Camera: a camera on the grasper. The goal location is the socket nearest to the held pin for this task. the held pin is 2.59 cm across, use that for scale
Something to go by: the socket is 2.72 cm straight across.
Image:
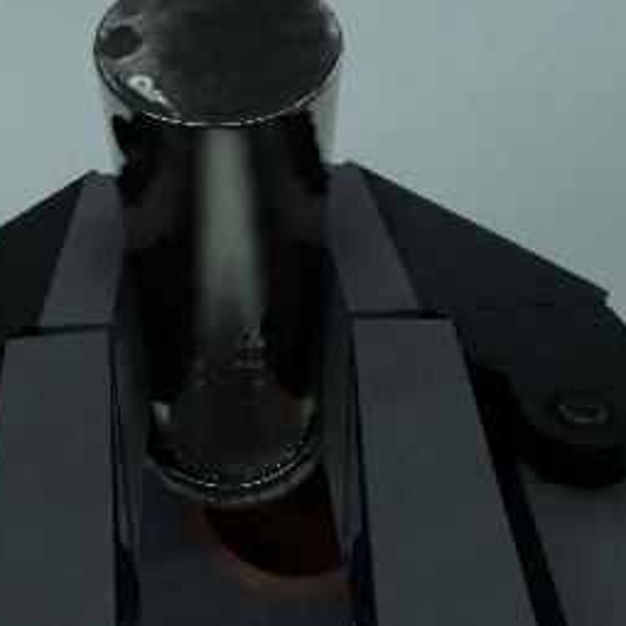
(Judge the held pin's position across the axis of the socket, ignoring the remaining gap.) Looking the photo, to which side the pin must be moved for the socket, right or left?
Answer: Right
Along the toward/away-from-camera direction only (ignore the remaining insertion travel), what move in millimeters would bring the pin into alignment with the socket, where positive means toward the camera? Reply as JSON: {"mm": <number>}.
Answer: {"mm": 2}
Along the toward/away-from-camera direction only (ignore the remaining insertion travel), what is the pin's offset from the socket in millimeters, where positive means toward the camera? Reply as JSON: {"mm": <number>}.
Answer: {"mm": -2}
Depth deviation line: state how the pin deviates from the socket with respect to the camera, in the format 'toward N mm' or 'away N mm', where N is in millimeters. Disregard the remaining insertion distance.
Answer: away 2 mm
